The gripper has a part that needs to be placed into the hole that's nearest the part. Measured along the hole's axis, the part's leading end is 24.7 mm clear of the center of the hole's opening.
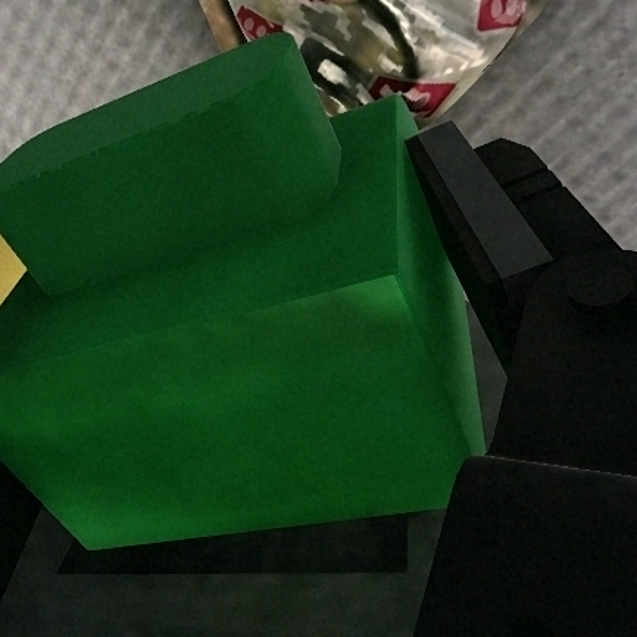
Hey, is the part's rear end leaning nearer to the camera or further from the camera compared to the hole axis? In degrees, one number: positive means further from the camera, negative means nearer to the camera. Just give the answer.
-3

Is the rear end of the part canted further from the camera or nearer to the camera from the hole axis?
Nearer

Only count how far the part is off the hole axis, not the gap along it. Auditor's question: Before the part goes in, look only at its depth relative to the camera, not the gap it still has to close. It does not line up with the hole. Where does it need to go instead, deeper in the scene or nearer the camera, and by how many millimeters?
Deeper in the scene, 16.4 mm

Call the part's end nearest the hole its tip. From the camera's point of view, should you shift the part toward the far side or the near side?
The far side

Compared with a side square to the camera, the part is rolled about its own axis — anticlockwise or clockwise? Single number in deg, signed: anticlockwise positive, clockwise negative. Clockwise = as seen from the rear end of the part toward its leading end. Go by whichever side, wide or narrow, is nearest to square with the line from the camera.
-28

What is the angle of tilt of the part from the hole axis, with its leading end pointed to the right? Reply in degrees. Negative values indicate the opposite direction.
9

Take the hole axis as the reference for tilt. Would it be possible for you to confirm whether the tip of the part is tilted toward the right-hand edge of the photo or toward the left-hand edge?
It is tilted toward the right-hand edge.

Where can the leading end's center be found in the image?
(290, 375)

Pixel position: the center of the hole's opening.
(253, 441)

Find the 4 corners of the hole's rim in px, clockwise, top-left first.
(163, 365), (409, 336), (406, 572), (55, 574)

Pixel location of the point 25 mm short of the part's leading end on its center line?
(228, 268)

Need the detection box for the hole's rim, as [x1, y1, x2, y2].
[55, 336, 409, 574]

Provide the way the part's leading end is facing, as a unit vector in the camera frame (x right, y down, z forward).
[0.42, 0.77, 0.48]

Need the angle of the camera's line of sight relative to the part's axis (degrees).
51

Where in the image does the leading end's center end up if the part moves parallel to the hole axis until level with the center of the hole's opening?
(324, 474)

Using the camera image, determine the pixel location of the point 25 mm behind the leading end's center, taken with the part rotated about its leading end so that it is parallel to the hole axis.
(250, 254)
